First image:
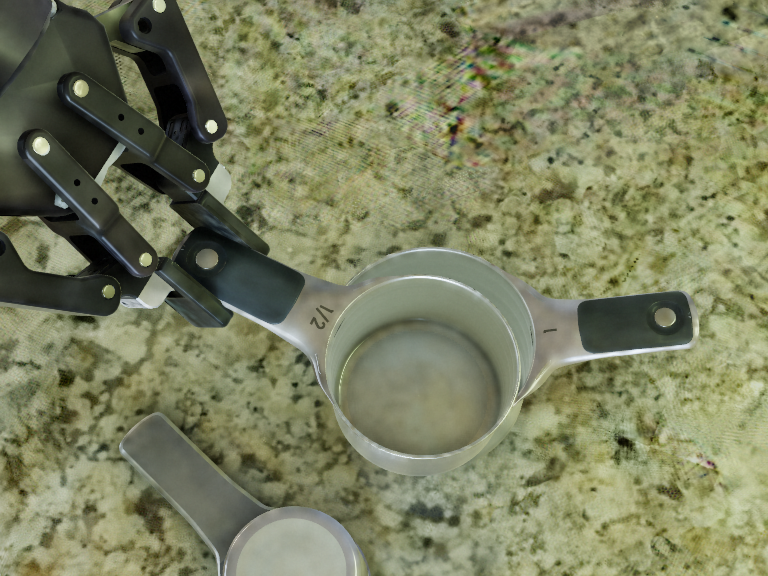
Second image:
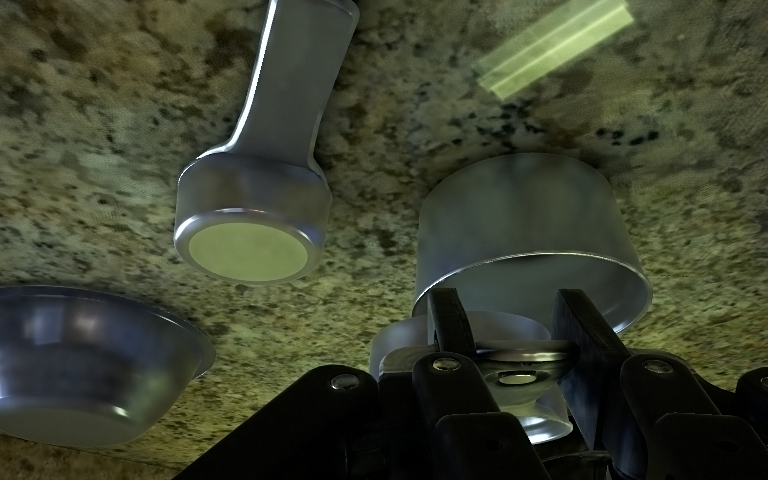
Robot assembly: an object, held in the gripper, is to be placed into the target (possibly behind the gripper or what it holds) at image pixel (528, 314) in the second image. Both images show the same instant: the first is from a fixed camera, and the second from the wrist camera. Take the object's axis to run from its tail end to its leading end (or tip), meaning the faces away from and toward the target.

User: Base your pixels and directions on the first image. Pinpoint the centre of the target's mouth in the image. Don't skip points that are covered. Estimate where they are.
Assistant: (428, 341)
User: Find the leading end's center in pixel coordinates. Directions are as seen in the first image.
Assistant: (417, 396)
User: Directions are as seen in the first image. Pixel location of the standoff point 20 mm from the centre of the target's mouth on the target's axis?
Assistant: (426, 320)
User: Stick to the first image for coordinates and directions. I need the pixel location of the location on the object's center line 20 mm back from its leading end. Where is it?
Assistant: (420, 377)
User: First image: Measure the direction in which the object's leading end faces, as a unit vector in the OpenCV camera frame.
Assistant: [-0.03, 0.41, 0.91]
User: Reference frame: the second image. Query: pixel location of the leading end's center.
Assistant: (459, 339)
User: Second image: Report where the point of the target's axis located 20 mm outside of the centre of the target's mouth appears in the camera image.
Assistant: (536, 365)
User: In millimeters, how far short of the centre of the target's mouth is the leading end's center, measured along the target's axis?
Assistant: 6.4 mm
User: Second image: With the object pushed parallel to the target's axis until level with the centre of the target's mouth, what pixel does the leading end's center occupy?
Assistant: (458, 323)
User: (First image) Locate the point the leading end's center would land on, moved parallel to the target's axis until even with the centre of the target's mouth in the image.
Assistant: (418, 402)
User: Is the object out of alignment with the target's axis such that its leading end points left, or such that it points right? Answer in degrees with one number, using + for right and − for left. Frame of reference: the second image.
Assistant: +1
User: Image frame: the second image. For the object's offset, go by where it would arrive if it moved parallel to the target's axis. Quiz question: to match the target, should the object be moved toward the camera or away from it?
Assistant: Toward it
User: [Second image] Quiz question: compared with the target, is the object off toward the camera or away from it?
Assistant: Away from it
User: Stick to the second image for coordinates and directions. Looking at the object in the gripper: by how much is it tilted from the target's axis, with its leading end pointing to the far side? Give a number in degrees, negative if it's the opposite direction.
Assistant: -7
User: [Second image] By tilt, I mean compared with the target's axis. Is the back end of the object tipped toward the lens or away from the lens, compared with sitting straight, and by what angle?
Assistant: Away from the lens, 7°
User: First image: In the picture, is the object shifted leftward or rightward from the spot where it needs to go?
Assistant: It's shifted leftward.
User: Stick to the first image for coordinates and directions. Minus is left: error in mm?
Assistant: -7.0 mm
